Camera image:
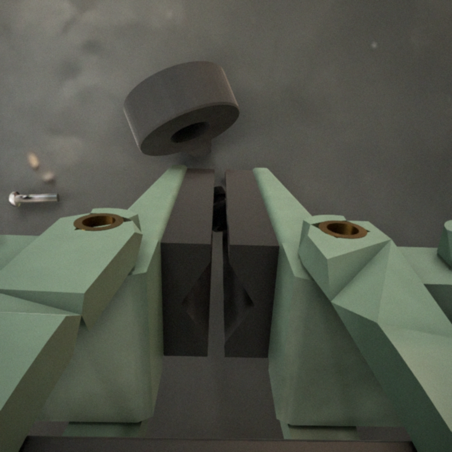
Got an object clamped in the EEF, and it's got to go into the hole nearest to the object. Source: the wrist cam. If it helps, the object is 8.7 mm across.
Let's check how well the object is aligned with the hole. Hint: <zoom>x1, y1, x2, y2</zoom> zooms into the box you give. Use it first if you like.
<zoom>110, 50, 270, 210</zoom>
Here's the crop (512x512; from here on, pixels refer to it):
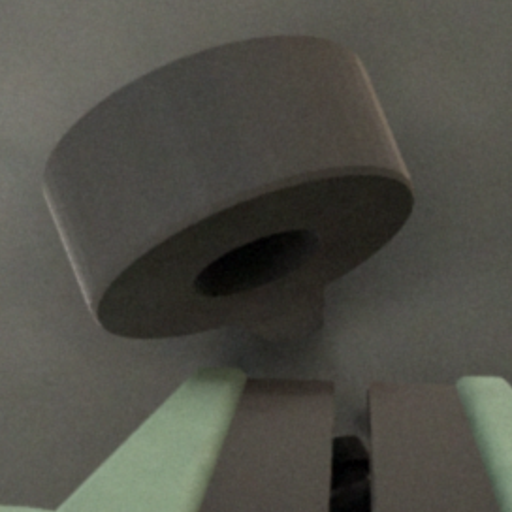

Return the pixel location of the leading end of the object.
[332, 445]

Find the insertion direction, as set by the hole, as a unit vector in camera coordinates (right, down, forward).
[-0.37, -0.93, 0.06]

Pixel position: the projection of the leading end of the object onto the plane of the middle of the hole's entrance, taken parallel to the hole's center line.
[261, 269]

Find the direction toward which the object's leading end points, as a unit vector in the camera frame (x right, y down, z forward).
[-0.31, -0.91, 0.28]

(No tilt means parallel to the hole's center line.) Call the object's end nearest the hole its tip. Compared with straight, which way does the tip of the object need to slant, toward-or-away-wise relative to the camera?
Toward the camera

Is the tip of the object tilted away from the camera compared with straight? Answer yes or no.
yes

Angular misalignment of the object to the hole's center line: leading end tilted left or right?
Right

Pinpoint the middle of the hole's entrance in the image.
[258, 264]

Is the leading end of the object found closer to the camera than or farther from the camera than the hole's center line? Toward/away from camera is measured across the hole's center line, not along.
Farther

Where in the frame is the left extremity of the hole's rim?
[193, 290]
